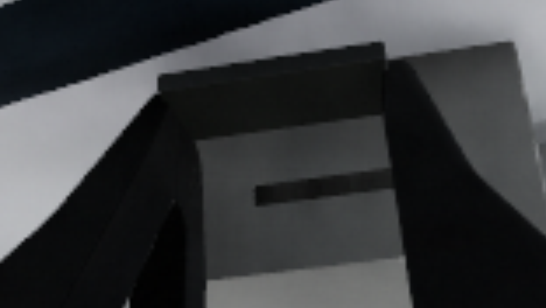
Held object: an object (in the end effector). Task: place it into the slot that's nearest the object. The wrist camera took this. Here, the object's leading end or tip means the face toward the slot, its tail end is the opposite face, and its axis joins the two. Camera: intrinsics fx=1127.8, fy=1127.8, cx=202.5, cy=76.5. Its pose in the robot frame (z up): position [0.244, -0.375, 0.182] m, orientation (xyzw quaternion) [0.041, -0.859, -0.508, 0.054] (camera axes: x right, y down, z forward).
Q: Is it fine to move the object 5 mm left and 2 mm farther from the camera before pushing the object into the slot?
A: No. That move goes the wrong way. Move the object 5 mm right and 2 mm farther from the camera. Then slide it straight in.

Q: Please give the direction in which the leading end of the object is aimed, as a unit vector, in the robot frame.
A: [-0.35, 0.94, 0.00]

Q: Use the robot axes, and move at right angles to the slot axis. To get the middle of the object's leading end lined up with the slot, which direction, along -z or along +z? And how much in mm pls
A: 3 mm -z

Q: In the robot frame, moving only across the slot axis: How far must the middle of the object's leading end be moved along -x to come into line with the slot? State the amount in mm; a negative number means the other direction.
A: 4

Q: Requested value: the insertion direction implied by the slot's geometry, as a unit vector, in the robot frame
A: [-0.33, 0.94, 0.00]

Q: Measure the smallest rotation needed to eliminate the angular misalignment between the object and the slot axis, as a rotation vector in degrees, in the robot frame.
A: [0, 0, -1]

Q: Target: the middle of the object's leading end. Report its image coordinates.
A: [289, 119]

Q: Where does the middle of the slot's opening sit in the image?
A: [344, 184]

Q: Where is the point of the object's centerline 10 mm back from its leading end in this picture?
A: [276, 85]

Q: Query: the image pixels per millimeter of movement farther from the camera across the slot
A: 5.9

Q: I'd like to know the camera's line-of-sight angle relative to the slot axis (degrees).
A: 22.8

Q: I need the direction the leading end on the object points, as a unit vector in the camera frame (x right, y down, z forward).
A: [0.23, 0.46, 0.86]

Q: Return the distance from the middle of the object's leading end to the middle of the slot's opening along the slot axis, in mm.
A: 32

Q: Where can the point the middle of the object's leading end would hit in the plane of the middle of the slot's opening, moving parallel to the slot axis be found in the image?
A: [318, 205]
